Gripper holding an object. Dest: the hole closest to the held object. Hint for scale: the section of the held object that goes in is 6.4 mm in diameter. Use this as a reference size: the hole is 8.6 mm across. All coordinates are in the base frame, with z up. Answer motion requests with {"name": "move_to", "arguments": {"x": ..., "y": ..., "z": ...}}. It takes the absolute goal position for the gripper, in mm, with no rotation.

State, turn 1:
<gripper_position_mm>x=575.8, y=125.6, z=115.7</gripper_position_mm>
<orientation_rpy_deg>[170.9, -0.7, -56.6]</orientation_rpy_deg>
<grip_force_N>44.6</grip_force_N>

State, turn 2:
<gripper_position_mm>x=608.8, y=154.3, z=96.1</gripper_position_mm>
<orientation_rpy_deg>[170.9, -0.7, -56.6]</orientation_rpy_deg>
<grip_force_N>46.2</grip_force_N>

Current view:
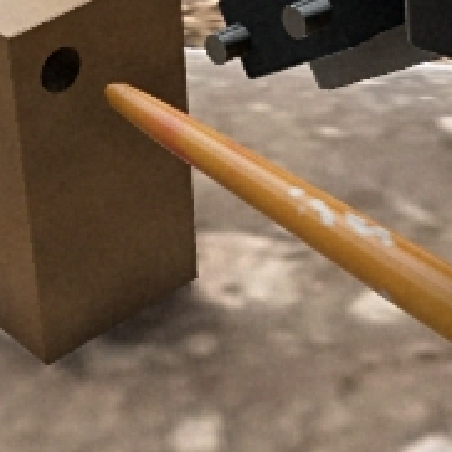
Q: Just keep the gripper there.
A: {"name": "move_to", "arguments": {"x": 608.8, "y": 154.3, "z": 96.1}}
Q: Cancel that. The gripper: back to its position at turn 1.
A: {"name": "move_to", "arguments": {"x": 575.8, "y": 125.6, "z": 115.7}}
